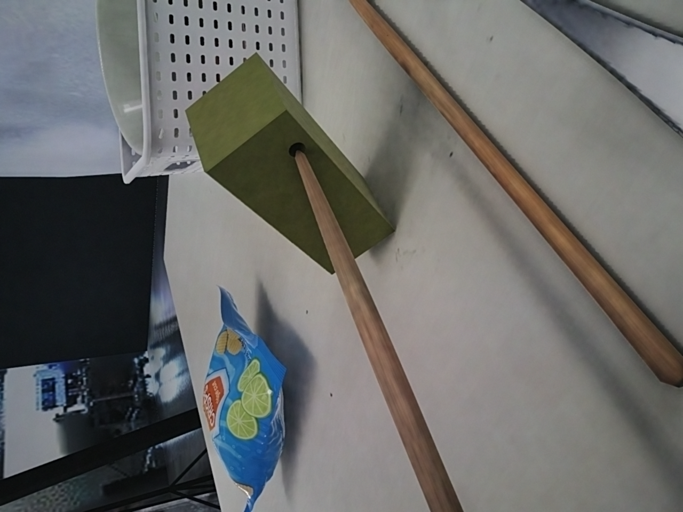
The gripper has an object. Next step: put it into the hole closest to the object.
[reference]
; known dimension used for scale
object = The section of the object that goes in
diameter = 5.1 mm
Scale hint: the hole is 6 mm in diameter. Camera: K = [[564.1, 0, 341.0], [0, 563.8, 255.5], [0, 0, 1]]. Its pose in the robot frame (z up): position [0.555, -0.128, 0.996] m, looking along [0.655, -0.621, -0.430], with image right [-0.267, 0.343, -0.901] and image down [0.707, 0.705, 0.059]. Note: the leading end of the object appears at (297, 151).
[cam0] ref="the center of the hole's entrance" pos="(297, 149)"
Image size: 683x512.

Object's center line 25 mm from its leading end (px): (317, 199)
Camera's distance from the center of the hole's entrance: 19.9 cm
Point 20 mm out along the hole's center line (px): (315, 186)
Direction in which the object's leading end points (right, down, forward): [-0.30, -0.73, 0.61]
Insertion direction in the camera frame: [-0.34, -0.70, 0.62]

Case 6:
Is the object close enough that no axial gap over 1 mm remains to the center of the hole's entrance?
Yes
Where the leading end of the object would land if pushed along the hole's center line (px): (297, 151)
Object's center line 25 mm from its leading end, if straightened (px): (320, 197)

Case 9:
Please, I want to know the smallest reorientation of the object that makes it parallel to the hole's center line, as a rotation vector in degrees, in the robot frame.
[-2, 0, 2]

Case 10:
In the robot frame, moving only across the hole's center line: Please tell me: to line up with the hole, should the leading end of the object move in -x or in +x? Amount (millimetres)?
-x, 0.6 mm

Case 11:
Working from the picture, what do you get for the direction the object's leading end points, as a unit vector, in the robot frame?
[-0.03, -1.00, -0.03]

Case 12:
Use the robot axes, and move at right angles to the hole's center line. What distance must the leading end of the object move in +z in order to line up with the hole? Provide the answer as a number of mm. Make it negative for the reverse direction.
0.3

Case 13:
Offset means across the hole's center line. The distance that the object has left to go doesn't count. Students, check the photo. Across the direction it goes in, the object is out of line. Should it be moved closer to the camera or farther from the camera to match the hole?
Closer

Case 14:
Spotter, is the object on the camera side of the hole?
No

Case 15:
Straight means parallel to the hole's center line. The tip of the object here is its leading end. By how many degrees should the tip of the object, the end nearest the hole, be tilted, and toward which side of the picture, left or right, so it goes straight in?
2.7° to the left

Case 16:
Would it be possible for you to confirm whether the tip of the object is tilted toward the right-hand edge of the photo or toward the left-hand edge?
It is tilted toward the right-hand edge.

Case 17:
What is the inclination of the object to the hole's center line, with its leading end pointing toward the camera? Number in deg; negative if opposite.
0.5

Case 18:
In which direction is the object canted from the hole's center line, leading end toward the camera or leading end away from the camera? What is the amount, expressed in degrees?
Toward, 0.5 deg
